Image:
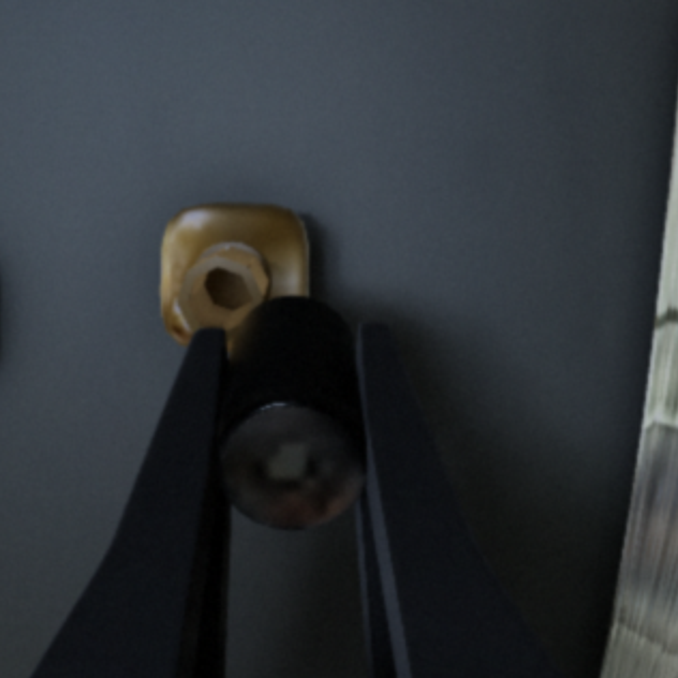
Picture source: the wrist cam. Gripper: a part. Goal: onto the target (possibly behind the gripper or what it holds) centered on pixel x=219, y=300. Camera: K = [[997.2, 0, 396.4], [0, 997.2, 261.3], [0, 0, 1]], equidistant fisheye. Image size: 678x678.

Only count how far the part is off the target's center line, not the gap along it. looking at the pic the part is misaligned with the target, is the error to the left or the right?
to the right

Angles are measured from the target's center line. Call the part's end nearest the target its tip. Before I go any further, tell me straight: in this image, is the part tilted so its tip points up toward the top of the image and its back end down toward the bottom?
Yes

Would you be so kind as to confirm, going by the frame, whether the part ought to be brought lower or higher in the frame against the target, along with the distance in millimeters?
Higher, 5 mm

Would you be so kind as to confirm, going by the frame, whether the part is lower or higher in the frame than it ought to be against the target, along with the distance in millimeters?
Lower, 5 mm
